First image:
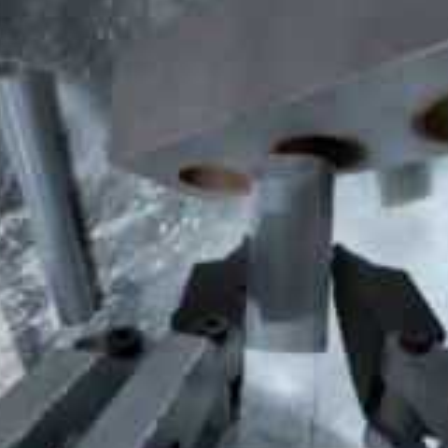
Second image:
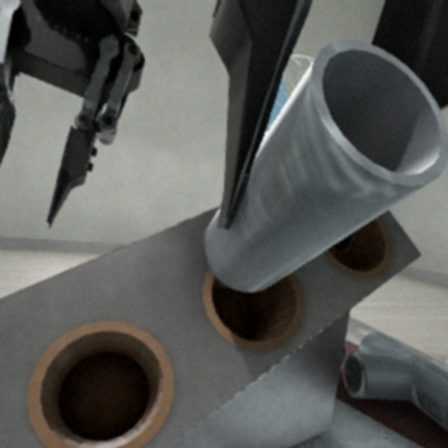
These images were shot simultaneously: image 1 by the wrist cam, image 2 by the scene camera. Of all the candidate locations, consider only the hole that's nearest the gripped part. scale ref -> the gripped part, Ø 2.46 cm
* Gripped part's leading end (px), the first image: x=293, y=169
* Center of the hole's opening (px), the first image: x=316, y=155
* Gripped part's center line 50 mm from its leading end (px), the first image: x=286, y=337
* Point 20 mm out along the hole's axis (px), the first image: x=312, y=216
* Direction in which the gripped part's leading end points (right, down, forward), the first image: [0.04, -1.00, 0.00]
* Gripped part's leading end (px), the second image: x=244, y=250
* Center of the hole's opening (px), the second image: x=255, y=296
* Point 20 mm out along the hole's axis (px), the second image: x=286, y=271
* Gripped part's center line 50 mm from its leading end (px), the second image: x=369, y=125
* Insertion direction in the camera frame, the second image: [-0.32, 0.33, 0.89]
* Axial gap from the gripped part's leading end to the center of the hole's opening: 9 mm
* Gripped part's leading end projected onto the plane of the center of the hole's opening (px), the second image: x=234, y=262
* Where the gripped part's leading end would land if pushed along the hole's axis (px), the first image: x=295, y=140

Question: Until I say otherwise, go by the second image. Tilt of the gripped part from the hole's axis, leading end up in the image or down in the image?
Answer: Up

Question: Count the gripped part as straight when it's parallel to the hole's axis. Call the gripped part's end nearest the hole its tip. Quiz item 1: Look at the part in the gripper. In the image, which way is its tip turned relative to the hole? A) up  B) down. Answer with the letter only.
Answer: A

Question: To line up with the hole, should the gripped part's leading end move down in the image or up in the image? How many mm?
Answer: Down, 10 mm

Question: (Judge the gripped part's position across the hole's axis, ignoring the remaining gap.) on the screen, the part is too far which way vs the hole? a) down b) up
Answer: b

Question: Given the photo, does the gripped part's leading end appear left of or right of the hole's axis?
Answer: Left

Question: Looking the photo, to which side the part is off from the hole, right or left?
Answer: Left
